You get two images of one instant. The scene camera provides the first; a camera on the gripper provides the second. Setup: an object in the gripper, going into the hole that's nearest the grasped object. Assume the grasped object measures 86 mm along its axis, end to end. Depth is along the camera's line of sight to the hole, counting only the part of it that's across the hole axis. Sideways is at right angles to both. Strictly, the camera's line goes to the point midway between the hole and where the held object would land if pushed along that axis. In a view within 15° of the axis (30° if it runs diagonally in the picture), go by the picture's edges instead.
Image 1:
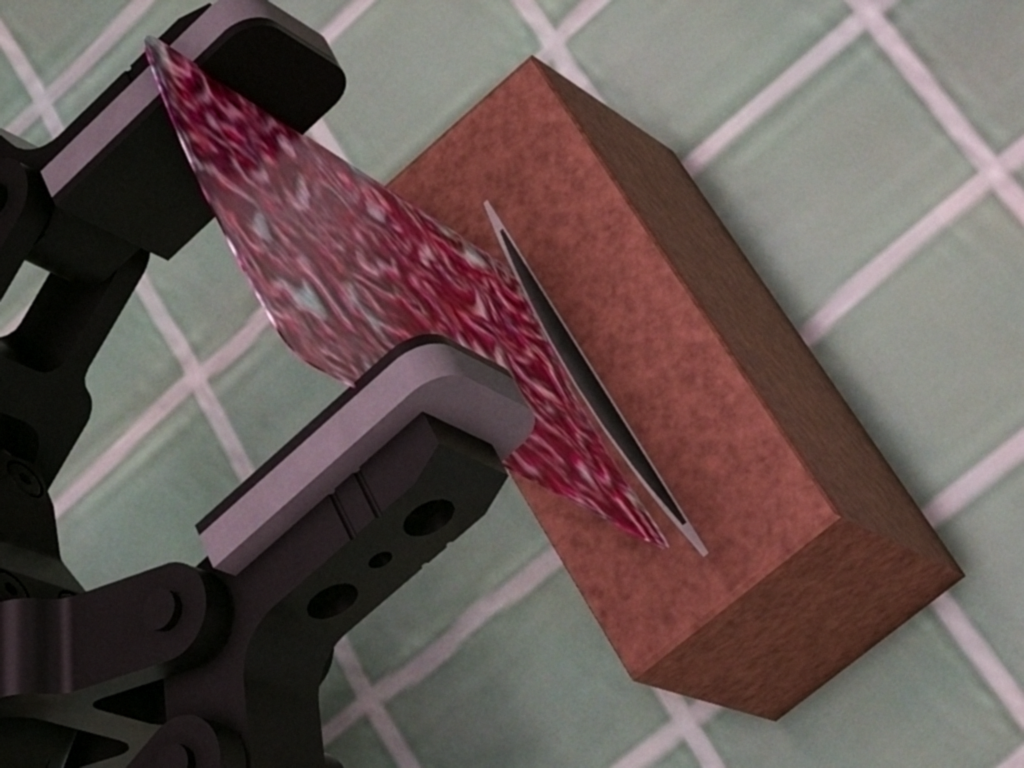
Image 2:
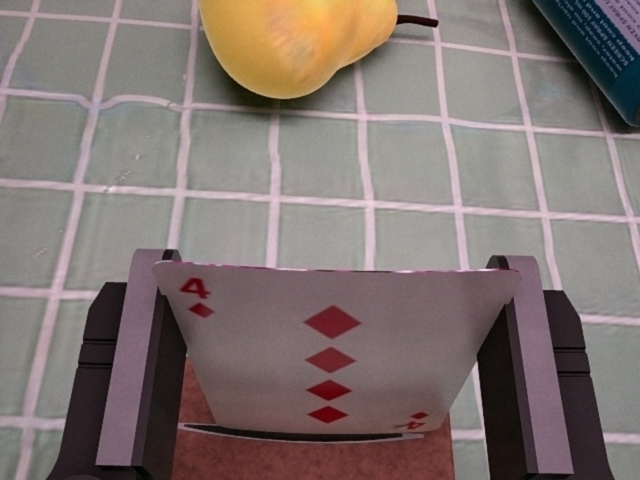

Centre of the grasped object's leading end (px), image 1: x=587, y=409
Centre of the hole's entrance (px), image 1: x=583, y=376
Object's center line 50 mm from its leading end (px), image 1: x=386, y=291
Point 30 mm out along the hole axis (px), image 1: x=479, y=325
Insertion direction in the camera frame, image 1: [0.50, 0.23, 0.83]
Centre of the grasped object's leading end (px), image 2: x=328, y=431
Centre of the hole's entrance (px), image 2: x=294, y=435
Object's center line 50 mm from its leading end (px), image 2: x=332, y=358
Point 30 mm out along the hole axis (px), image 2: x=304, y=400
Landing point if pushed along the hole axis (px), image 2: x=325, y=437
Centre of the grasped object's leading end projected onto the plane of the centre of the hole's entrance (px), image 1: x=608, y=419

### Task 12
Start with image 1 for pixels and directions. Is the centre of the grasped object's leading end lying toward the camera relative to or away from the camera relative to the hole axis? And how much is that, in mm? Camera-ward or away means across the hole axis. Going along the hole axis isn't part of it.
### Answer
Toward, 7.1 mm

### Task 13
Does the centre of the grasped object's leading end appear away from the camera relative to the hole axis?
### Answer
No

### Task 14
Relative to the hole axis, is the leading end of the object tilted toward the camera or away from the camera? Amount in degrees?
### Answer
Toward, 5°

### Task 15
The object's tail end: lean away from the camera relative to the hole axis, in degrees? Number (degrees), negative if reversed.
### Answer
+5

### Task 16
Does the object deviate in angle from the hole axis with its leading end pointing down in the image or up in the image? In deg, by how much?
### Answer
Down, 3°

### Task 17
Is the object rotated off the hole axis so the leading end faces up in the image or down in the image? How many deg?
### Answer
Down, 3°

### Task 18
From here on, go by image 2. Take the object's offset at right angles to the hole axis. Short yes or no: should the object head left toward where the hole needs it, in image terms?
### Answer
Yes

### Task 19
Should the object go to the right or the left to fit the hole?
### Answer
It should go to the left.
